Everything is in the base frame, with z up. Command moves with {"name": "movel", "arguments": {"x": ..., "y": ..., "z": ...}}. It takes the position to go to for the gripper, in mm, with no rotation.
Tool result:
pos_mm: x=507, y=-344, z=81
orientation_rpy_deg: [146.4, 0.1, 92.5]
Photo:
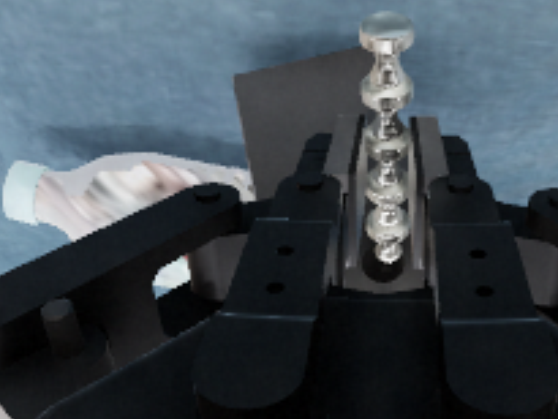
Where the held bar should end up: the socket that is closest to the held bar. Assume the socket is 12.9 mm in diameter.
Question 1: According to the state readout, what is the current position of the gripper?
x=507, y=-344, z=81
